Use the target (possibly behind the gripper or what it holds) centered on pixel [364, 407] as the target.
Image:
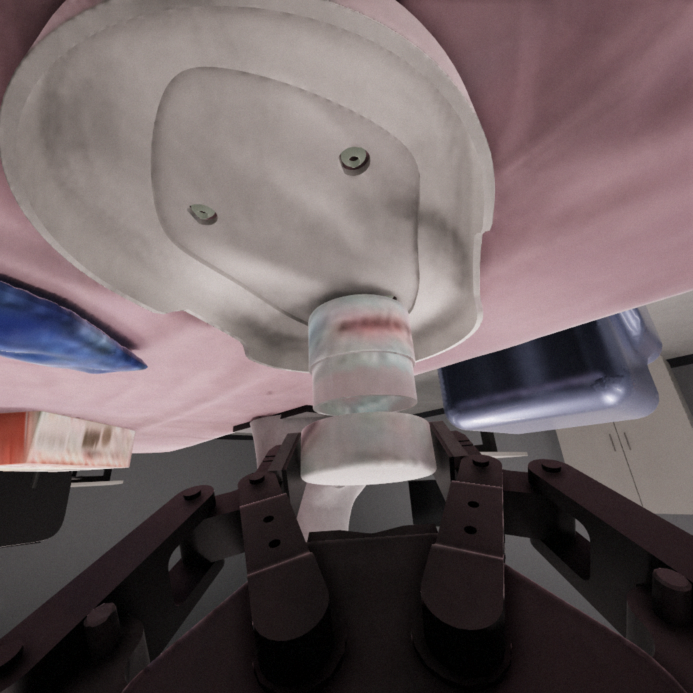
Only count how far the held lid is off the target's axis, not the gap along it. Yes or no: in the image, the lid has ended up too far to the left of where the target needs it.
Yes
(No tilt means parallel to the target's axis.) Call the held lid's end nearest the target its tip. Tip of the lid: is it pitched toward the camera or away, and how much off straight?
Away, 7°
